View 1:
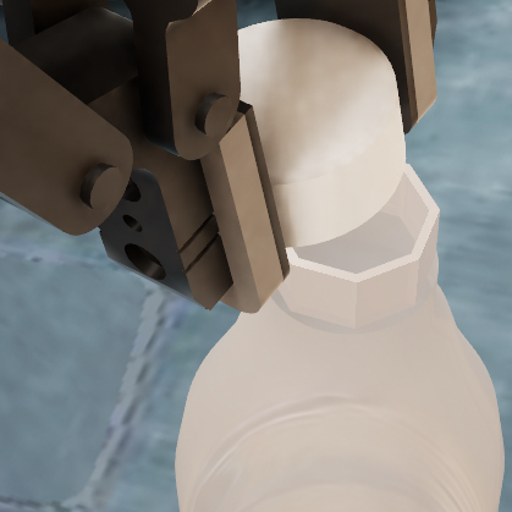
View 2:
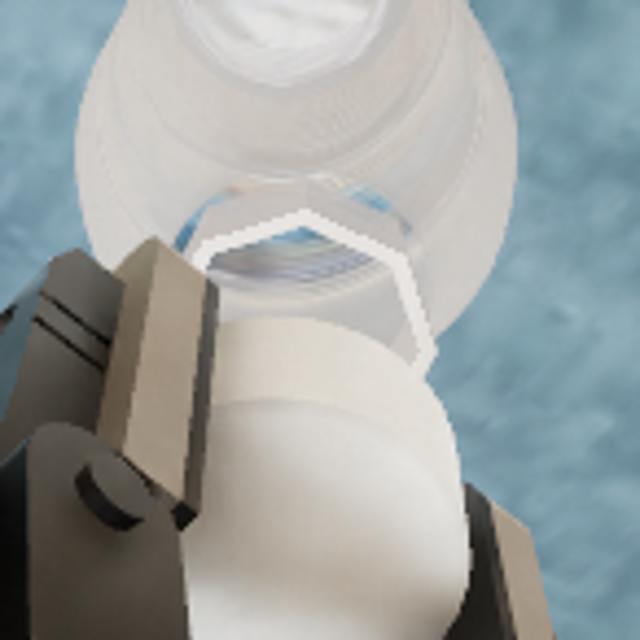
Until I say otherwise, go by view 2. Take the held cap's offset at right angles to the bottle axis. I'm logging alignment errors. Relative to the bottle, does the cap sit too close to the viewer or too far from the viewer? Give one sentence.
It sits too far from the viewer.
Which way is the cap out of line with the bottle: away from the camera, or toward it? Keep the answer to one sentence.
It is out of line away from the camera.
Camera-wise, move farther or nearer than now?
Nearer
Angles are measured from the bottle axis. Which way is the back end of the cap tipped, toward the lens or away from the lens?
Away from the lens
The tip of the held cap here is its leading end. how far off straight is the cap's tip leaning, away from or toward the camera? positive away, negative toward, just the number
-8.1°
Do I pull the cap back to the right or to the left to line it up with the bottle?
right
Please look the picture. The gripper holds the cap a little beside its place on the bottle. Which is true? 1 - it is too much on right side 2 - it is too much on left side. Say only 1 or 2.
2
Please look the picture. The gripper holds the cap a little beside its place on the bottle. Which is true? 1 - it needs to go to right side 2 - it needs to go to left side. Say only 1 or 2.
1
